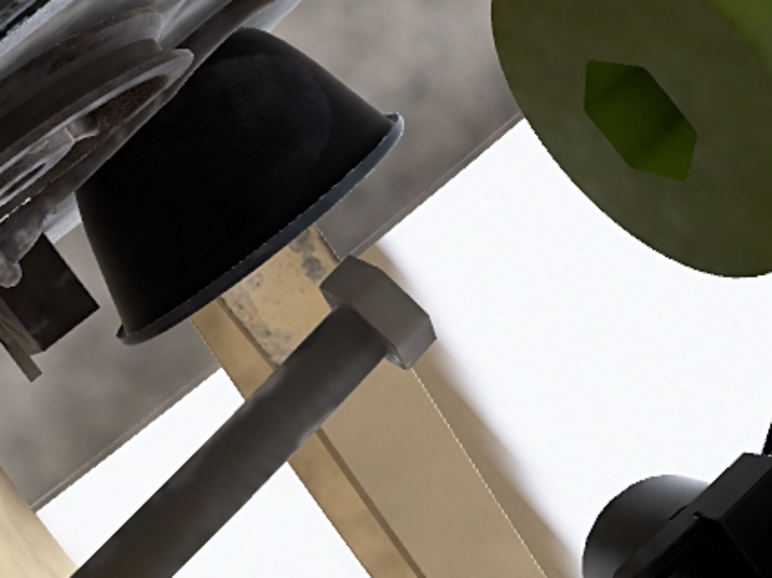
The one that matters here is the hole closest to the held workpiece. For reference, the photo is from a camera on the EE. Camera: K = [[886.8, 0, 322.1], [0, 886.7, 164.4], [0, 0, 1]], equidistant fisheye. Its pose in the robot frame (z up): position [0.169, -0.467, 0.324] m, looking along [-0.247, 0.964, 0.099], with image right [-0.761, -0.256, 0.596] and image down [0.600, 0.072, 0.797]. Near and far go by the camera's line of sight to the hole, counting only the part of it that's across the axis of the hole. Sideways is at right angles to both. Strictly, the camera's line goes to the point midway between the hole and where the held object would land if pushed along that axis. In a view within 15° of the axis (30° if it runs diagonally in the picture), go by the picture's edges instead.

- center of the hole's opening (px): (637,120)
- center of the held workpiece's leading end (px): (392,297)
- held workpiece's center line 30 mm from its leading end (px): (154,544)
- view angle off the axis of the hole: 58°
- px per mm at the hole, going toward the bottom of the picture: 10.3
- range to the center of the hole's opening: 8.8 cm
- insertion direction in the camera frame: [0.76, -0.60, 0.25]
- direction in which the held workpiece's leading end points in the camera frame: [0.68, -0.68, 0.27]
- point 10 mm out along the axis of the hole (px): (570,183)
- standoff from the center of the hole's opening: 29.1 mm
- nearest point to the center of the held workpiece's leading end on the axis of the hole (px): (419,319)
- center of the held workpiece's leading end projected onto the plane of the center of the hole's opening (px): (608,106)
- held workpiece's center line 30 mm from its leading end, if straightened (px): (126,514)

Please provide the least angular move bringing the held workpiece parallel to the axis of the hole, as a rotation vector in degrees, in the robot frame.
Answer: [0, 6, 2]

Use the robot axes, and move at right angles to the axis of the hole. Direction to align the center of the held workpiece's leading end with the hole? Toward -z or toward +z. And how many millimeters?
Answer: +z, 2.2 mm

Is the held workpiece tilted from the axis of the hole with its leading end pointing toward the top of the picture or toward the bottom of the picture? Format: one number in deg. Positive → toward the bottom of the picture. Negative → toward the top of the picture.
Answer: -7

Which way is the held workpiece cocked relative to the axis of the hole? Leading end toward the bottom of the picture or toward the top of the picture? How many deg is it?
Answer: up, 7°

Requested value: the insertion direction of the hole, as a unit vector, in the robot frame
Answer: [-1.00, 0.00, 0.00]

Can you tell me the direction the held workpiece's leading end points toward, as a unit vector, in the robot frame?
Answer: [-0.99, 0.03, -0.11]

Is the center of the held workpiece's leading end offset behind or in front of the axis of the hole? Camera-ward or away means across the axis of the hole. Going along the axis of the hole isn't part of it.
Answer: behind
